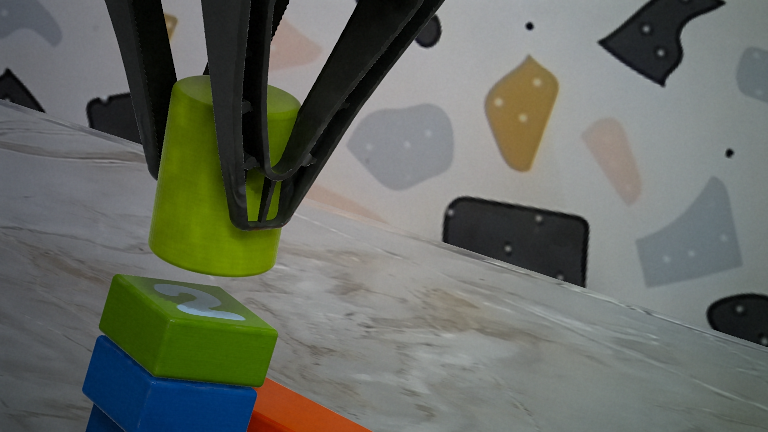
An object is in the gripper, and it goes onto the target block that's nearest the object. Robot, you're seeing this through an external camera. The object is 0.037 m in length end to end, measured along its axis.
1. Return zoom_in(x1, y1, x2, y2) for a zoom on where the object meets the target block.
zoom_in(50, 82, 400, 432)
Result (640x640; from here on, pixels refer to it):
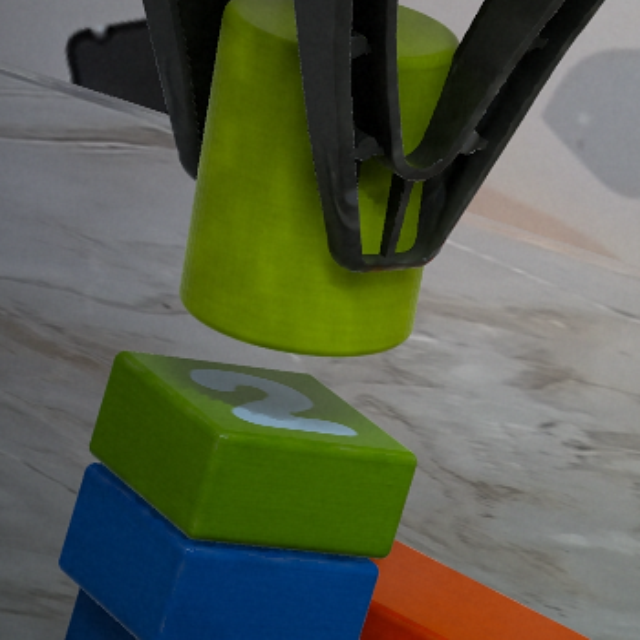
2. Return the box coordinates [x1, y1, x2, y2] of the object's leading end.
[177, 275, 411, 360]
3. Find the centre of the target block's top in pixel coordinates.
(267, 401)
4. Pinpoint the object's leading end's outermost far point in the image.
(304, 280)
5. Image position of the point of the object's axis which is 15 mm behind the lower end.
(314, 200)
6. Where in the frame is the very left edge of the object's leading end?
(178, 296)
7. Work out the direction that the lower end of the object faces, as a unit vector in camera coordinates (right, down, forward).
[-0.17, 0.94, 0.30]
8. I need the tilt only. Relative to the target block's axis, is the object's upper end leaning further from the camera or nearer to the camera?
nearer
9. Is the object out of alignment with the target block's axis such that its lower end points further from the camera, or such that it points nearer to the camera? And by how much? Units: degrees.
further, 5.3 degrees
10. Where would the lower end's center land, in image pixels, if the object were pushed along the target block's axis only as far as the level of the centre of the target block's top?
(269, 401)
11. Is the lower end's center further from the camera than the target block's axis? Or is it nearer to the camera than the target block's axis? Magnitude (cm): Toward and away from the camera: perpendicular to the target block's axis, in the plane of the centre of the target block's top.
0.00 cm
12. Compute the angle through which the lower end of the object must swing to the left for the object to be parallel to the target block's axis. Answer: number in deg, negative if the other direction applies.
6.8
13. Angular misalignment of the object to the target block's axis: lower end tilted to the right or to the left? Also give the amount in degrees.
right, 6.8 degrees
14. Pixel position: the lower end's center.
(294, 317)
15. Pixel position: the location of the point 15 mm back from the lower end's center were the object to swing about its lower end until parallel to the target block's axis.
(329, 200)
